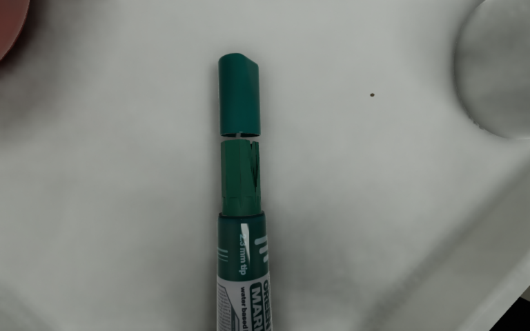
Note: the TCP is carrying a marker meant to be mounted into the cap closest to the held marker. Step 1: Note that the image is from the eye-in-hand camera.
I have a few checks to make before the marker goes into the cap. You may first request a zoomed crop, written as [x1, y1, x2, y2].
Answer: [160, 70, 320, 230]
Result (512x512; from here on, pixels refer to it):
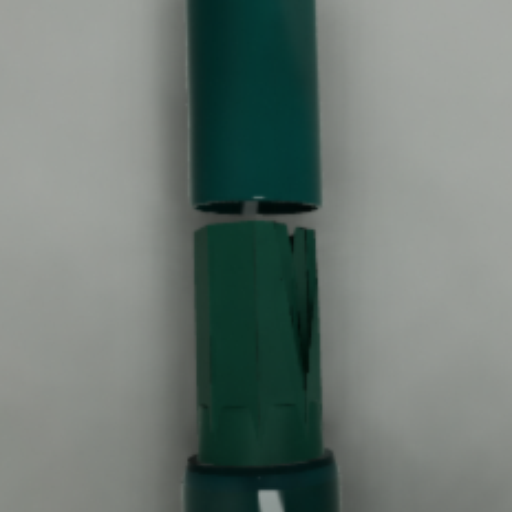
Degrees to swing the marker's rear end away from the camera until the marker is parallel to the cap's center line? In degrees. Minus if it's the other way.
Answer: 5
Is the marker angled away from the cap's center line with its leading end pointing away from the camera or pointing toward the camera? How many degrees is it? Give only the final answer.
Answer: Away, 5°
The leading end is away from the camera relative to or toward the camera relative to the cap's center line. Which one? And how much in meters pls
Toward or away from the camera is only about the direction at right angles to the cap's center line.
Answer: Hard to tell from this view: probably between 0.0150 m toward and 0.0020 m toward. I'd look again from closer, or from another side.
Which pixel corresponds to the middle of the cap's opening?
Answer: [256, 208]
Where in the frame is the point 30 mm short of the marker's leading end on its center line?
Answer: [261, 466]
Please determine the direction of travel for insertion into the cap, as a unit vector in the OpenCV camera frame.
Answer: [-0.02, -1.00, -0.03]
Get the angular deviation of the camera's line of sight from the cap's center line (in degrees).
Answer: 84°
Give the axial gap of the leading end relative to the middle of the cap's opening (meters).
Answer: 0.0034 m
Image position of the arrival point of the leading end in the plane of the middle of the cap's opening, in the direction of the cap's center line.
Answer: [254, 204]
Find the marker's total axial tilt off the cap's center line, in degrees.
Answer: 5°
